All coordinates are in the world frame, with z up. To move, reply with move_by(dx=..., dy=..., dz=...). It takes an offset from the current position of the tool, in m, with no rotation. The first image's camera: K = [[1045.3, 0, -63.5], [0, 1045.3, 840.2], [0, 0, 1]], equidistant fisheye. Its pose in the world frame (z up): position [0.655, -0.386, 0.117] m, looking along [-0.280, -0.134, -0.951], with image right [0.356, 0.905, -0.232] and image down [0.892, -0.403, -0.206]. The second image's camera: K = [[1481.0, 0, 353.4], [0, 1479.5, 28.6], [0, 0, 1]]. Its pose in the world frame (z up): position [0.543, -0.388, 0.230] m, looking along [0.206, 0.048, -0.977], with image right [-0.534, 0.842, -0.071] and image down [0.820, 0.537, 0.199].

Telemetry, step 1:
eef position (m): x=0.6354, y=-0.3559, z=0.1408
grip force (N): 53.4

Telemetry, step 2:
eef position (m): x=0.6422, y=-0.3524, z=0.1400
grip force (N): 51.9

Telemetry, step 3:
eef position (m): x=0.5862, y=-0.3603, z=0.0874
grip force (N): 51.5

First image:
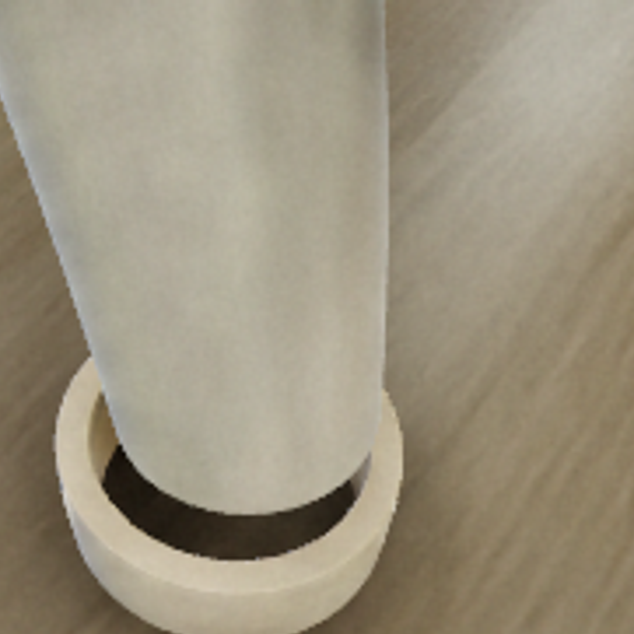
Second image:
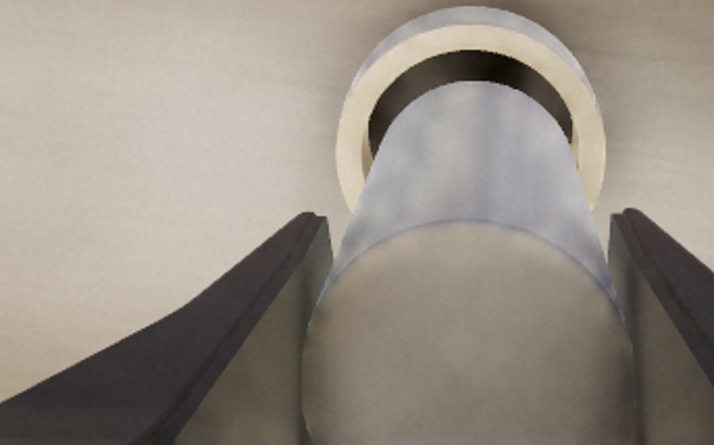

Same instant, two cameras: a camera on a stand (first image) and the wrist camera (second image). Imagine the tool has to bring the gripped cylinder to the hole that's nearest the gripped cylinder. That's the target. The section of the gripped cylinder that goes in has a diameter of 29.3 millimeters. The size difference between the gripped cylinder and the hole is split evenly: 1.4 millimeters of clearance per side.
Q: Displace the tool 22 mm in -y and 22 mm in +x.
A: move_by(dx=0.0220, dy=-0.0220, dz=0.0000)
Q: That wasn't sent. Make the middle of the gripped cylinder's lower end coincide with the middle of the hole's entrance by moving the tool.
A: move_by(dx=-0.0010, dy=-0.0015, dz=-0.0063)
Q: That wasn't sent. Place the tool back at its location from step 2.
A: move_by(dx=0.0560, dy=0.0079, dz=0.0526)
